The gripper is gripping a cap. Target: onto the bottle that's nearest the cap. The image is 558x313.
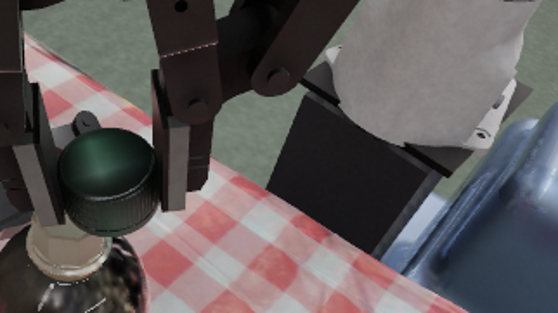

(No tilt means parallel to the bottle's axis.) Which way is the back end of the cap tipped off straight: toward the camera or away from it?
The back end is tipped toward the camera.
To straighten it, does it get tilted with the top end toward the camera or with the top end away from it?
Top away
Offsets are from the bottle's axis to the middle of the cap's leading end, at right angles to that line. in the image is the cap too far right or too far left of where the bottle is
too far right
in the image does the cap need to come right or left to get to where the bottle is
left
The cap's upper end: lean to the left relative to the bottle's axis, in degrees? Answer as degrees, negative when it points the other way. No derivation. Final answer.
8.7
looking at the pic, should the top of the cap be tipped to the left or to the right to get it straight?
right
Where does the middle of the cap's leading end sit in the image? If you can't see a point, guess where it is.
[112, 198]
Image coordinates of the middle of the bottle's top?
[70, 212]
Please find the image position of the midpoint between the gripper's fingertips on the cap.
[109, 181]
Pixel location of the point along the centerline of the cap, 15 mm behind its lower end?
[107, 167]
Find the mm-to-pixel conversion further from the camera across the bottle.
2.4
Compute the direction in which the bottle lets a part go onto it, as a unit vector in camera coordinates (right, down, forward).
[-0.13, 0.62, 0.77]
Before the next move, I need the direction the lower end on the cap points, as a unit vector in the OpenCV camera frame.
[0.02, 0.56, 0.83]
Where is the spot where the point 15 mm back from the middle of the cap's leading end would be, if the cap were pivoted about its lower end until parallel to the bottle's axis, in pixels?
[115, 164]
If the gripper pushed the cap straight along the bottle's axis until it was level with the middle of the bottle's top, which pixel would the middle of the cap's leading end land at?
[110, 215]
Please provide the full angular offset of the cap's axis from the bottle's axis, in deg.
9.7°
